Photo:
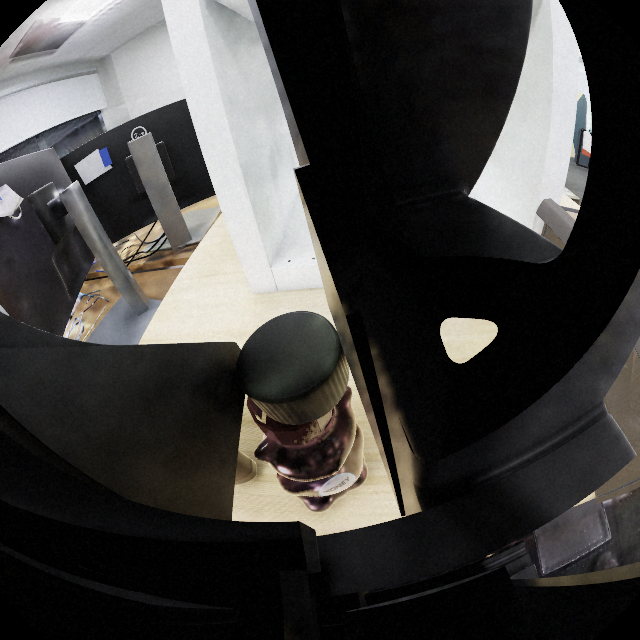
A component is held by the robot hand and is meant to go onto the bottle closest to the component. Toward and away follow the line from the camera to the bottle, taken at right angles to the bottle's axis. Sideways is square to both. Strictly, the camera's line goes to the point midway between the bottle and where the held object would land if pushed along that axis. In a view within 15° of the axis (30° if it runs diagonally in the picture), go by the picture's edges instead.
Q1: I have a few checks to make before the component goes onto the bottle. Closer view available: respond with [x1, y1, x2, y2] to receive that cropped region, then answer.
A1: [210, 270, 390, 450]
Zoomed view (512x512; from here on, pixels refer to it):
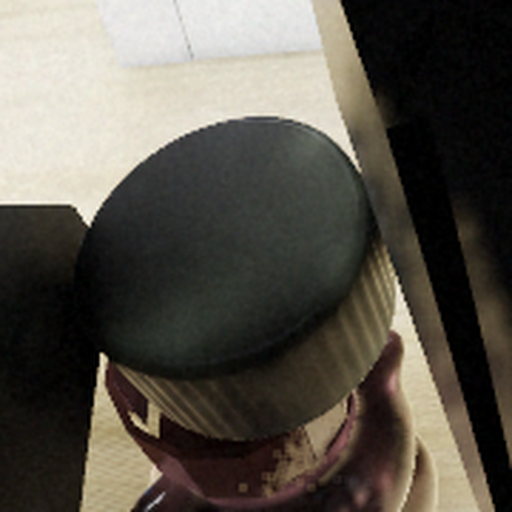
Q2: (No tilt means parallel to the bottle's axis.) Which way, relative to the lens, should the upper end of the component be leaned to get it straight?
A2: Away from the lens
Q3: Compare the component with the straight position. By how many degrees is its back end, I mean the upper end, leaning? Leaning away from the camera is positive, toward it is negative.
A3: -3°
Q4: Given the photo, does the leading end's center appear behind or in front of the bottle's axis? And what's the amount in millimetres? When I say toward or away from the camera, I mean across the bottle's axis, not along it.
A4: behind, 0.5 mm
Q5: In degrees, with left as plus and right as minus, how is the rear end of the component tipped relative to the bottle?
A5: +8°
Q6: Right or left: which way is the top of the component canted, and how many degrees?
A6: Left, 8 degrees
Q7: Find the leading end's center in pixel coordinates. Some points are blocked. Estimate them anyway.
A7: (258, 306)
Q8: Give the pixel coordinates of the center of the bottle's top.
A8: (216, 350)
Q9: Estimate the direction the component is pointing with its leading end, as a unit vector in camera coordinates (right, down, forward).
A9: [0.25, 0.60, 0.76]
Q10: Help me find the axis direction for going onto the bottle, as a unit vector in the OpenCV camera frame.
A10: [0.15, 0.69, 0.71]
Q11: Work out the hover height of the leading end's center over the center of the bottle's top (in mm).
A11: 5.4 mm
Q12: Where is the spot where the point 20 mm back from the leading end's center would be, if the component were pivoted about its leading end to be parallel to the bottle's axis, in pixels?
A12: (224, 214)
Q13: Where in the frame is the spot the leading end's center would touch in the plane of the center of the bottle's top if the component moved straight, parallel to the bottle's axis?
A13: (266, 327)
